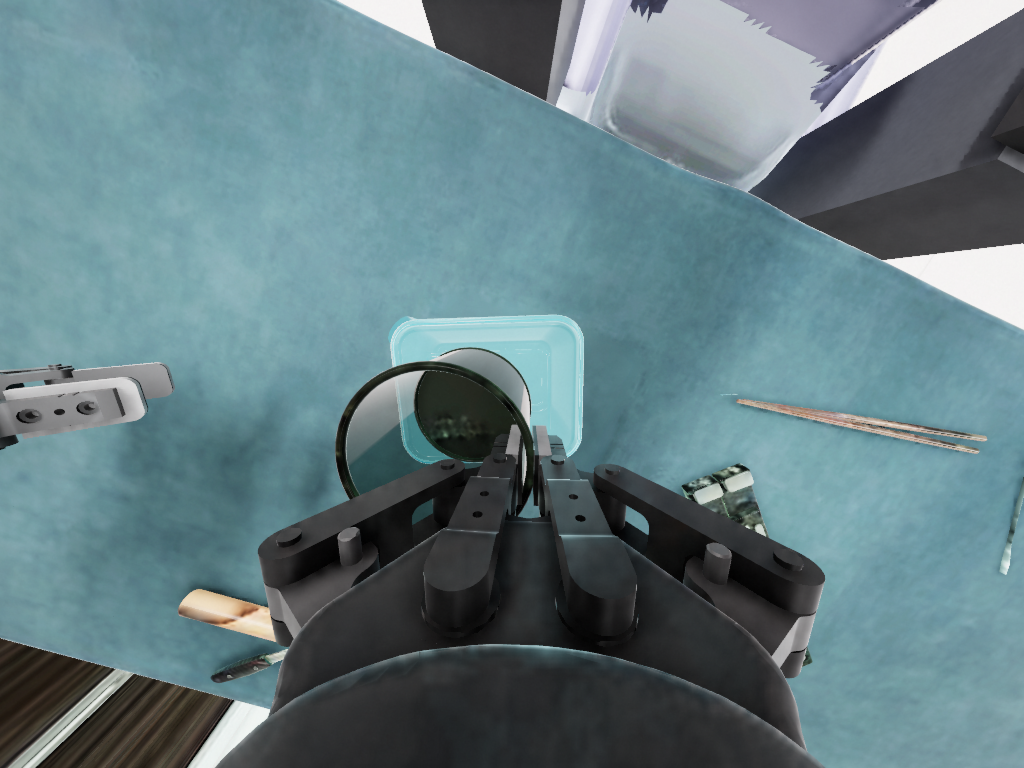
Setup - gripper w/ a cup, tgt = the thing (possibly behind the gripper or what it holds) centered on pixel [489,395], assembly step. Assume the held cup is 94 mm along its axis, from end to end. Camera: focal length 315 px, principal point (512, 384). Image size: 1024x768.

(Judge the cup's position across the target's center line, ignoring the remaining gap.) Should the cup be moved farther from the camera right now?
No
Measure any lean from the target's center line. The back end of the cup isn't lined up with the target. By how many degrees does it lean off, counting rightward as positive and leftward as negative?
-4.0°
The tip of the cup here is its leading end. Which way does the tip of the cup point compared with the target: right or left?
Right
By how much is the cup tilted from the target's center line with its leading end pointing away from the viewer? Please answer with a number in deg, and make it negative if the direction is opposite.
+1.4
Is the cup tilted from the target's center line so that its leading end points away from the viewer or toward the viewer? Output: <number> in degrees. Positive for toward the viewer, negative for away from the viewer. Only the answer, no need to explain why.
-1.4
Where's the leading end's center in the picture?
(472, 405)
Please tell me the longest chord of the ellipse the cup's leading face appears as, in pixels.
118 px
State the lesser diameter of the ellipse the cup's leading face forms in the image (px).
111 px
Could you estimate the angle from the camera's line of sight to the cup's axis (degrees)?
18.9°
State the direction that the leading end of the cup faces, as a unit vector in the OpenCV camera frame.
[0.06, -0.20, 0.98]
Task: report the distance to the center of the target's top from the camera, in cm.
24.0 cm
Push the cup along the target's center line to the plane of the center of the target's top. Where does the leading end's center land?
(474, 400)
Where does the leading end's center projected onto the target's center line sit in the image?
(488, 400)
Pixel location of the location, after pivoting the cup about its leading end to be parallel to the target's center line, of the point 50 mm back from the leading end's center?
(461, 433)
